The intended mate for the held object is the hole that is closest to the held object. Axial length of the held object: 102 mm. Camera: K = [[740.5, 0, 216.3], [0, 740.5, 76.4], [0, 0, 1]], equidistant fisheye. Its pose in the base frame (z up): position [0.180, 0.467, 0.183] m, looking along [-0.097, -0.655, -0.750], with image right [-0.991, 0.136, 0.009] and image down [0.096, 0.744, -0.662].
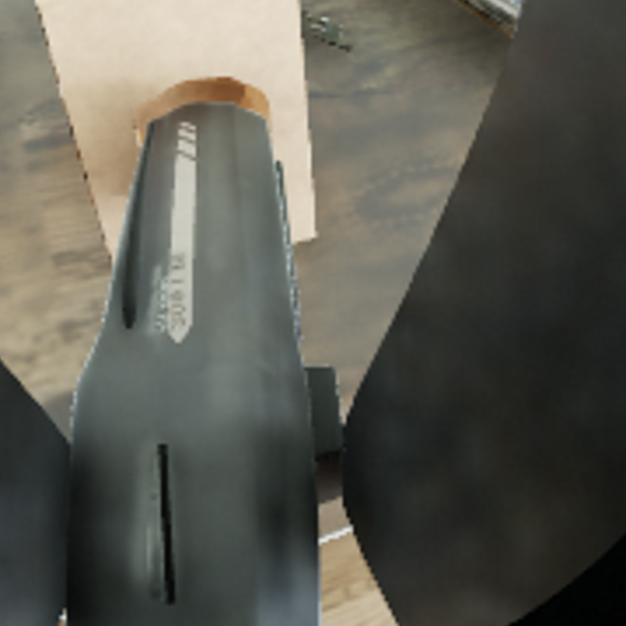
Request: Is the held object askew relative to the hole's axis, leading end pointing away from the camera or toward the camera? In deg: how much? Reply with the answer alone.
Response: toward, 1°
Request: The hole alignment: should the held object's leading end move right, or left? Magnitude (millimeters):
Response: left, 1 mm
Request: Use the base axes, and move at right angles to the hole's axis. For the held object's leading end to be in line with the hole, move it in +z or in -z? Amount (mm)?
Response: -z, 1 mm
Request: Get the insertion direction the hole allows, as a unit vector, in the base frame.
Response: [0.09, -0.95, -0.31]
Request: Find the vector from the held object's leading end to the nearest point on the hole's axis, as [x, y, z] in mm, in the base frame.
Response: [0.4, 0.3, -0.8]
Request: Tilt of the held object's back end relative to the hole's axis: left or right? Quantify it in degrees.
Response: left, 13°
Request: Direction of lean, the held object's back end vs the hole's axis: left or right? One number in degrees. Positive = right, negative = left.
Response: -13
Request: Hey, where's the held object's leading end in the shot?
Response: (208, 148)
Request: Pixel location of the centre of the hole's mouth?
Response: (202, 139)
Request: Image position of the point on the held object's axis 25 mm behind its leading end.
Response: (208, 236)
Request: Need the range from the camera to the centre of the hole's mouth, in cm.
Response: 15.9 cm
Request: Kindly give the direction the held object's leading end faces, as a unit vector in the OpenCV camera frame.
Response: [-0.01, -0.57, 0.82]
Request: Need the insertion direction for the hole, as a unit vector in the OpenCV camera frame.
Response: [-0.22, -0.49, 0.85]
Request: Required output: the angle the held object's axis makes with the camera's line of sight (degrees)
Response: 40°
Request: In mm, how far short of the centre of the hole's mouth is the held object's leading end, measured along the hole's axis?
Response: 5 mm
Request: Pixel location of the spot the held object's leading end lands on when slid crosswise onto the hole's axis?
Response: (206, 152)
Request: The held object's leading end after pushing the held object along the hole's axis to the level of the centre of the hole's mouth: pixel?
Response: (203, 136)
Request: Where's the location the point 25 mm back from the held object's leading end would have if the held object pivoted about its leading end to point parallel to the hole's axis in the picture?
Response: (237, 226)
